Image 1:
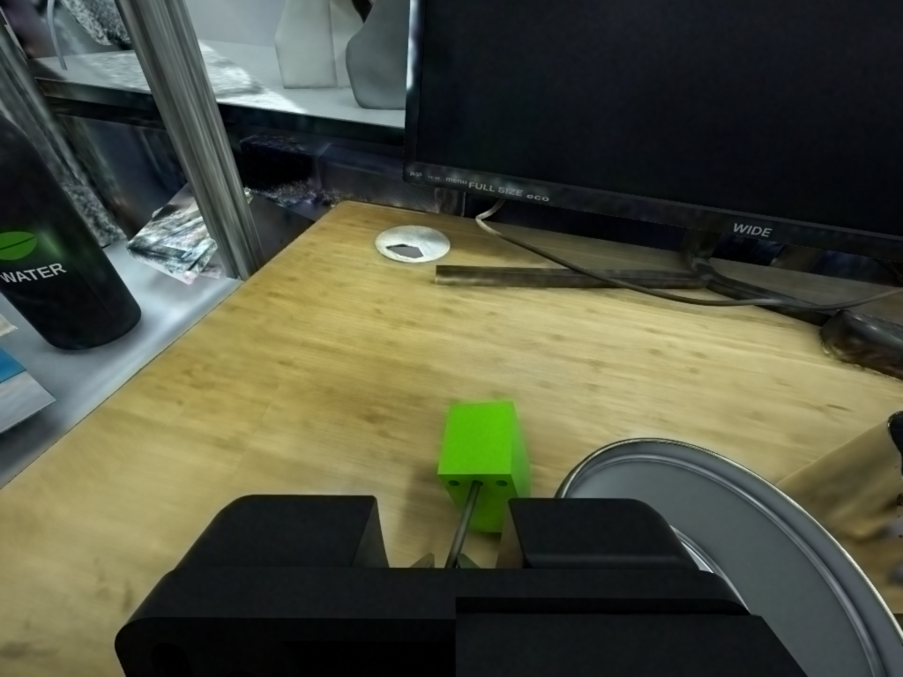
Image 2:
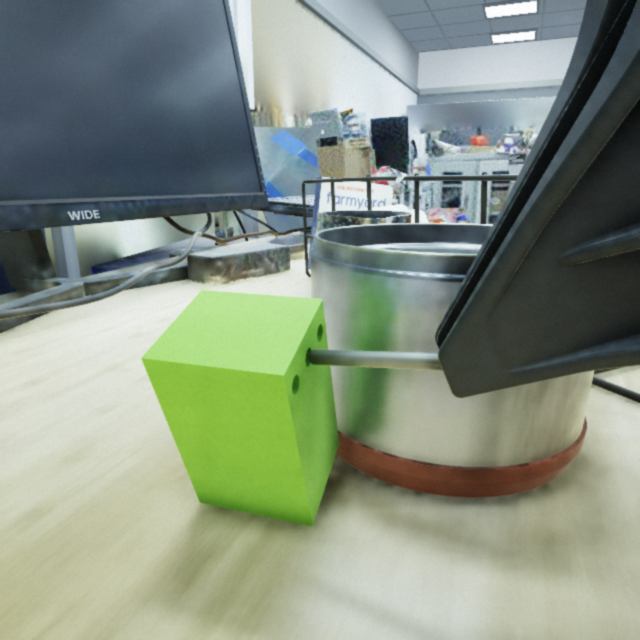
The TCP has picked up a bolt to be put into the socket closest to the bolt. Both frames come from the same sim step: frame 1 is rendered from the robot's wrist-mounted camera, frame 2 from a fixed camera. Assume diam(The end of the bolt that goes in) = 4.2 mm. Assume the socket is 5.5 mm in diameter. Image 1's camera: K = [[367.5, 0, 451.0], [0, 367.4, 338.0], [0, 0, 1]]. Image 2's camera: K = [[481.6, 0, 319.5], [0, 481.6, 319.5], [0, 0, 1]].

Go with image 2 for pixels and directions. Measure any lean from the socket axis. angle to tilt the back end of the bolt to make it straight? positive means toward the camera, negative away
-13°
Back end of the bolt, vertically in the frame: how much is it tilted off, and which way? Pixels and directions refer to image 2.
4°, up
